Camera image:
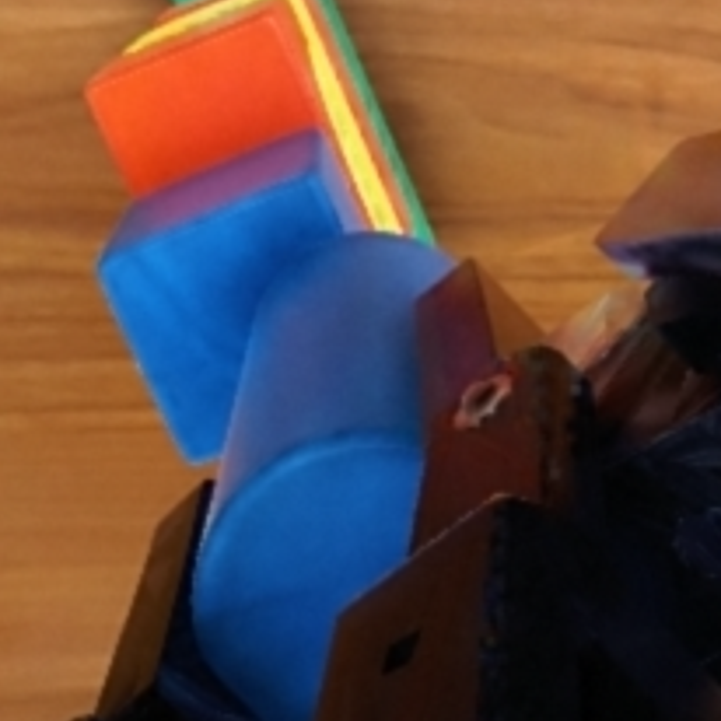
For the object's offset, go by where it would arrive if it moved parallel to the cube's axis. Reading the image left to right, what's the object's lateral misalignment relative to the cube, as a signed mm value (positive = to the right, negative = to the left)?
+15.0 mm

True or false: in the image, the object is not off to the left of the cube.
True

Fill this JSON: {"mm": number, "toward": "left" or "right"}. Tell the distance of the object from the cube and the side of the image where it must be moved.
{"mm": 15.0, "toward": "left"}

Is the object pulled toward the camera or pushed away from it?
pushed

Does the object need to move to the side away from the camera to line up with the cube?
No

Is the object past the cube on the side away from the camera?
Yes
